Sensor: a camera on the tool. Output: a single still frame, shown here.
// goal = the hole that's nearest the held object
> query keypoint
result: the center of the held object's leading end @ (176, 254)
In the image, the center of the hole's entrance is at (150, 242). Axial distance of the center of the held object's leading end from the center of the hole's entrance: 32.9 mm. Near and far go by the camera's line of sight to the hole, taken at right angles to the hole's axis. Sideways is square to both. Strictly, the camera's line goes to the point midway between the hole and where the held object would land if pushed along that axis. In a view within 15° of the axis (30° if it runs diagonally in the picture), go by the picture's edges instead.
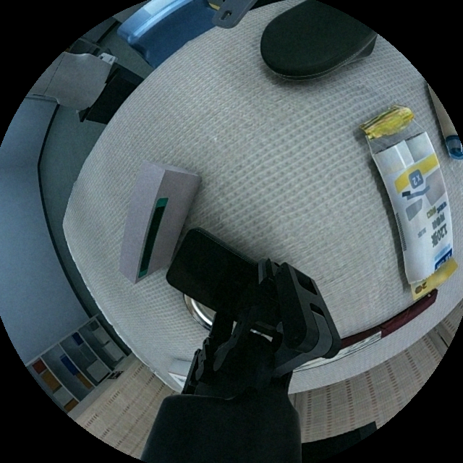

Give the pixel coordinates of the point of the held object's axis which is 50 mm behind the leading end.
(219, 280)
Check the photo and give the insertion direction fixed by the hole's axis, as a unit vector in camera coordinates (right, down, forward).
[-0.86, -0.48, 0.14]
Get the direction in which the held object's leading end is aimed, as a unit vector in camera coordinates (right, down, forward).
[-0.85, -0.53, -0.07]
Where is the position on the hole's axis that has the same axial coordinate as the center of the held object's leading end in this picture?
(174, 258)
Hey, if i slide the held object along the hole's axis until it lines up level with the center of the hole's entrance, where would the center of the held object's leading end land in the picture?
(152, 237)
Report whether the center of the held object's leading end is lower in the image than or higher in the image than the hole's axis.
Higher
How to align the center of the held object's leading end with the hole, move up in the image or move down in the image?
Down
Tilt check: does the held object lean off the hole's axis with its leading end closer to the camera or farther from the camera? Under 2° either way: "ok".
Closer
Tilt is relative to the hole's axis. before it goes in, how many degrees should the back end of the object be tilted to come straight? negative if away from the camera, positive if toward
+12.5°
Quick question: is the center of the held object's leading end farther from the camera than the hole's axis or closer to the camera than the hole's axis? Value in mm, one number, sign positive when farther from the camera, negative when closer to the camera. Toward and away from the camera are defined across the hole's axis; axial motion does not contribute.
-1.9
